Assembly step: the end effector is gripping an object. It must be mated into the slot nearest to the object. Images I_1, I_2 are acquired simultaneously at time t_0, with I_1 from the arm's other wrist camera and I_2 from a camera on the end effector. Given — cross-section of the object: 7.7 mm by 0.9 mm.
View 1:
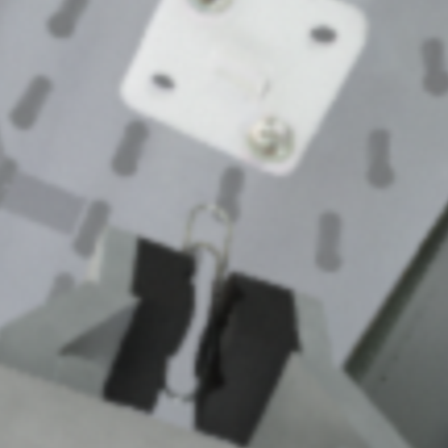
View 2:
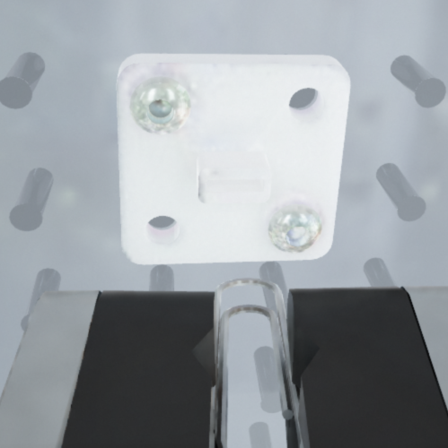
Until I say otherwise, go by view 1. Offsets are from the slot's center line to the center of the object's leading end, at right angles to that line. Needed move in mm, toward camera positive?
6.1 mm
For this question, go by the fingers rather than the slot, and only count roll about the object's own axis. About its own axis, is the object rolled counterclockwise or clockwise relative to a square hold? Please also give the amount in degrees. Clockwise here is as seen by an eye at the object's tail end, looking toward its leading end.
0°
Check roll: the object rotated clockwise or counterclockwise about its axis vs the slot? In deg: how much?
Counterclockwise, 2°
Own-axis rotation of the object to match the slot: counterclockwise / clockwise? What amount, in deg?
Clockwise, 2°
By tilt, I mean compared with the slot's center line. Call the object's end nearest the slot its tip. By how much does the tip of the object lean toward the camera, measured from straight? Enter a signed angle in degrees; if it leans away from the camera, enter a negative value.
17°
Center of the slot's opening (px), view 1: (237, 80)
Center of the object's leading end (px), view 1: (213, 205)
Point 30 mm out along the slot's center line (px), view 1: (217, 164)
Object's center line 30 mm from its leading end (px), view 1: (184, 372)
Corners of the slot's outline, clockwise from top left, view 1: (217, 65), (262, 86), (257, 95), (212, 74)
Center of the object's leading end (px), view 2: (246, 280)
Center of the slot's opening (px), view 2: (235, 185)
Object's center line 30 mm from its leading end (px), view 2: (255, 434)
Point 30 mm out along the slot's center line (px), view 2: (259, 301)
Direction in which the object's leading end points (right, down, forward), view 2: [-0.02, -0.10, 0.99]
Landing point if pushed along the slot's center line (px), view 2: (223, 155)
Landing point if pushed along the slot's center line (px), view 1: (235, 107)
